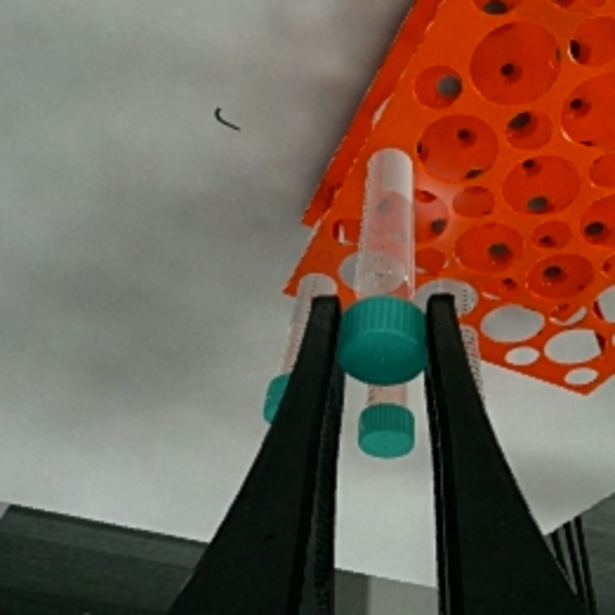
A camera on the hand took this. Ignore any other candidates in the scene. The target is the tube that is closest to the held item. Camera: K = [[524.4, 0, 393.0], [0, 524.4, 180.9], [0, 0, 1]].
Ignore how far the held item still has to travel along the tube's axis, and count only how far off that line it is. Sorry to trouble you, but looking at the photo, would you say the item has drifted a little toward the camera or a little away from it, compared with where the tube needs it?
toward
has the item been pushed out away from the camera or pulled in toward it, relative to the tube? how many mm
pulled in toward the camera, 5.6 mm
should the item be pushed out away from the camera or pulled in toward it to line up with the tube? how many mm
pushed out away from the camera, 5.6 mm
